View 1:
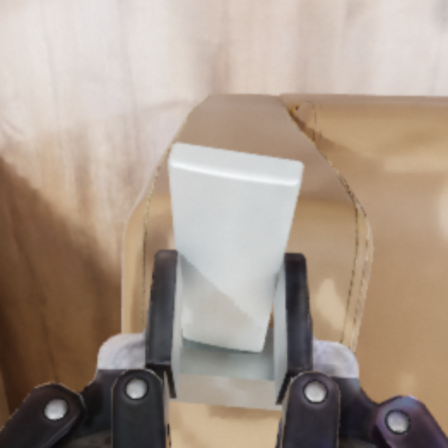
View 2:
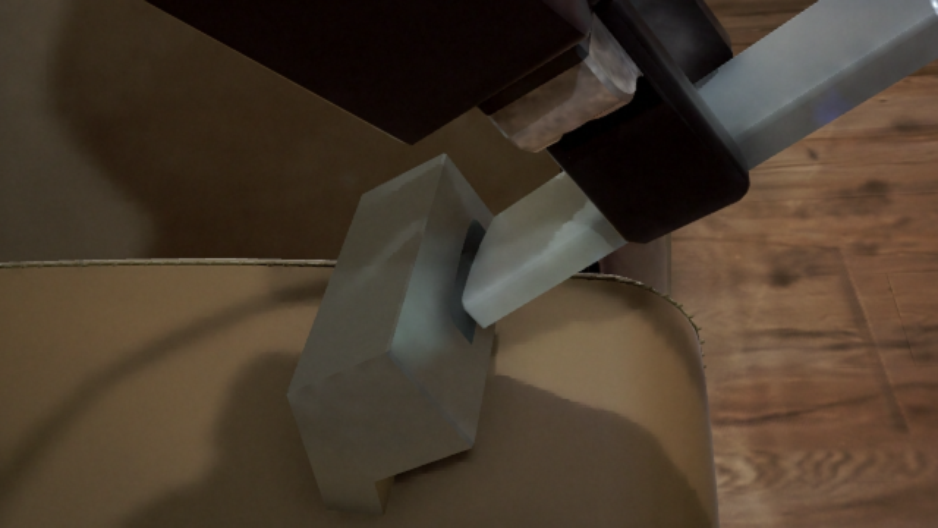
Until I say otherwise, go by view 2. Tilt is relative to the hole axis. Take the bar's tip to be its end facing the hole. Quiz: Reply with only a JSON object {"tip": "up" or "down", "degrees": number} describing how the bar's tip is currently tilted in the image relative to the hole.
{"tip": "down", "degrees": 8}
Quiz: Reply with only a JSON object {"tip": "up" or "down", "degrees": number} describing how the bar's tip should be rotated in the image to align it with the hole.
{"tip": "up", "degrees": 8}
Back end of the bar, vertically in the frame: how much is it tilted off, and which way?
8°, up
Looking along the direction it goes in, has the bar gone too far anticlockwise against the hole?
No
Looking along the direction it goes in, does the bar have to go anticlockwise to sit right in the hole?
Yes
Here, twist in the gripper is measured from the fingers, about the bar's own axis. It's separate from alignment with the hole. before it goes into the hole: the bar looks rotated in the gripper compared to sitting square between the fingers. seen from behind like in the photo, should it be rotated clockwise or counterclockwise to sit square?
counterclockwise
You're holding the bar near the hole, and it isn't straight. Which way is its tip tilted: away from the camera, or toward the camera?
away
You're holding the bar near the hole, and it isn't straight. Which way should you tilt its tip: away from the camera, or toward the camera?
toward
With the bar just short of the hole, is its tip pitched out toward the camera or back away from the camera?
Back away from the camera
